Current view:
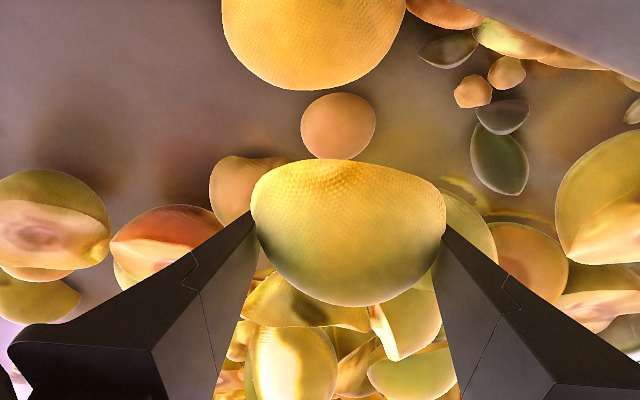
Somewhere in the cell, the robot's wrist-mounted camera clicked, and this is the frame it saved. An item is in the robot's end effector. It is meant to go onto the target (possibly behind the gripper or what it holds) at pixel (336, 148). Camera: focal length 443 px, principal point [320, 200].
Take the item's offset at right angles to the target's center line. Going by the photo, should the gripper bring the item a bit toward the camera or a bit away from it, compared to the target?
A bit away from the camera, 6.2 mm.

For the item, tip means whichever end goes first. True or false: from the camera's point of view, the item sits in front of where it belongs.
True

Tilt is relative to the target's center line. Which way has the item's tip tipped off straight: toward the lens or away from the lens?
Toward the lens, by 4°.

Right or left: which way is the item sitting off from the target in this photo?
right
